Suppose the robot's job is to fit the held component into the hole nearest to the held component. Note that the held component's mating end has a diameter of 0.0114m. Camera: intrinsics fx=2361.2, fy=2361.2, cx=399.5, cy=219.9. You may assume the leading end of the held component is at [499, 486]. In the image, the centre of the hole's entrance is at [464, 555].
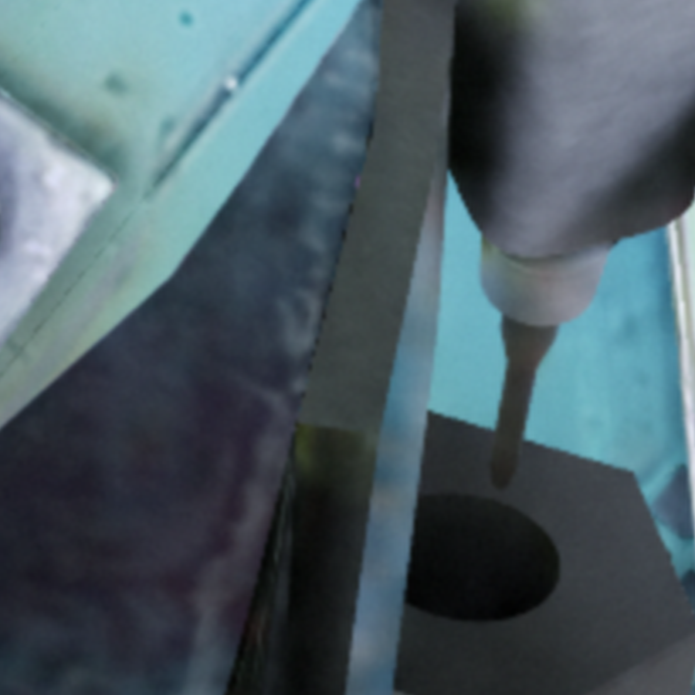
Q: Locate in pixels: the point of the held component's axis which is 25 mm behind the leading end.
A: [537, 284]
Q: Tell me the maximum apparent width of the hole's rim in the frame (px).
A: 195
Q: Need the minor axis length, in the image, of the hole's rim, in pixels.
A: 126
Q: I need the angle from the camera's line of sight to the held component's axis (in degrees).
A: 31
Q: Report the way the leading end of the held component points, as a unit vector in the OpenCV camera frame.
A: [-0.06, 0.60, 0.80]
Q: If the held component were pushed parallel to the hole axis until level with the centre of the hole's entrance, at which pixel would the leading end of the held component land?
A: [486, 564]
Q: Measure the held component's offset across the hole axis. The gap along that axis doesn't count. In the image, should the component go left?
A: Yes
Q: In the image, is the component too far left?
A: No
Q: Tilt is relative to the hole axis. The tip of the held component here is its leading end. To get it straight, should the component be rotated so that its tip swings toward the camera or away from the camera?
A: Toward the camera
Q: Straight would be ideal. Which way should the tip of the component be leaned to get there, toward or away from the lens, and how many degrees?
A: Toward the lens, 21°
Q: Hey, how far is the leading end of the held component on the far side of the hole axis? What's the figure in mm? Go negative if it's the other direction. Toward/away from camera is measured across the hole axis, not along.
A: -0.5
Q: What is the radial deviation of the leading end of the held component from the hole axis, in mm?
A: 1.8
